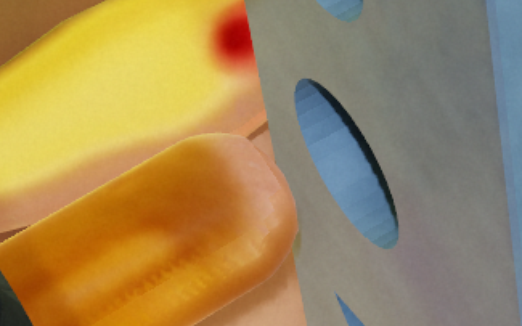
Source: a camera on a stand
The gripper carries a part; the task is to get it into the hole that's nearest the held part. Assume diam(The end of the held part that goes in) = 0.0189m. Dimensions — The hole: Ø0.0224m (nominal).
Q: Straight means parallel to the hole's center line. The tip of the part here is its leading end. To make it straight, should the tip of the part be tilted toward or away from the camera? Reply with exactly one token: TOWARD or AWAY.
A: AWAY

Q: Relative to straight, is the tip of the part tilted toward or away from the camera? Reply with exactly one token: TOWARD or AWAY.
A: TOWARD

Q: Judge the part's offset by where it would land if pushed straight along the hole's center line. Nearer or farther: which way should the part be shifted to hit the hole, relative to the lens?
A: Farther

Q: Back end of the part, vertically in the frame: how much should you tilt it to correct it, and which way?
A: 2.3°, up

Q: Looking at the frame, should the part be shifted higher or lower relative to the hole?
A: Lower
